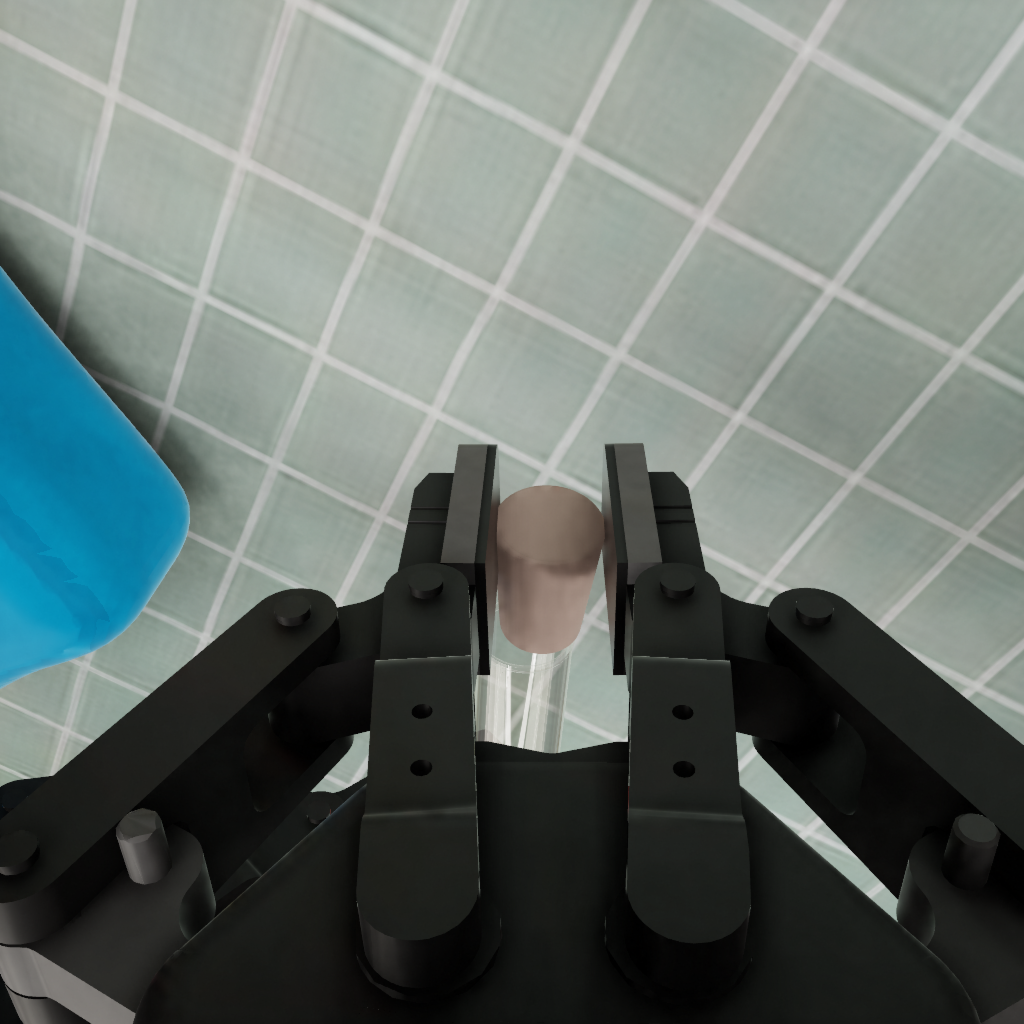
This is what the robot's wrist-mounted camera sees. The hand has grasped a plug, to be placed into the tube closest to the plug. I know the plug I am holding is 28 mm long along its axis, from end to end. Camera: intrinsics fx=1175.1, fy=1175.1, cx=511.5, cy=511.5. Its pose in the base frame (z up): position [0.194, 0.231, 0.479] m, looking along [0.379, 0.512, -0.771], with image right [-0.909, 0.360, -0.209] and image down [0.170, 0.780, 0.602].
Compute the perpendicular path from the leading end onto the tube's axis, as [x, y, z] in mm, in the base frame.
[2.5, -1.2, 0.7]
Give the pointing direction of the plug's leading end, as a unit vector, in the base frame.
[0.43, 0.90, -0.12]
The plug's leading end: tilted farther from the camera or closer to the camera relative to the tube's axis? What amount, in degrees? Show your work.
If it were straight, the plug would be seen about 46° from end-on
It's seen about 39° from end-on
Its back end leans 46 - 39 = 7° closer to the camera, so its leading end points farther from the camera
Final answer: 7° farther
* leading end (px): [540, 623]
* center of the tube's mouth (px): [524, 632]
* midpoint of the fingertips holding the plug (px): [550, 510]
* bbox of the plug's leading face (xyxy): [499, 592, 580, 656]
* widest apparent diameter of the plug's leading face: 82 px
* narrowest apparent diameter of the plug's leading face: 64 px
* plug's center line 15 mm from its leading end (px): [545, 570]
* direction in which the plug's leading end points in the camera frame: [-0.04, 0.70, 0.71]
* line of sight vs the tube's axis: 45°
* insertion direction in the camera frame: [-0.05, 0.78, 0.63]
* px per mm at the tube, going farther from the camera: 3.7
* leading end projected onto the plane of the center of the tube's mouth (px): [539, 632]
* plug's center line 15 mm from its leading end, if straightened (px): [545, 564]
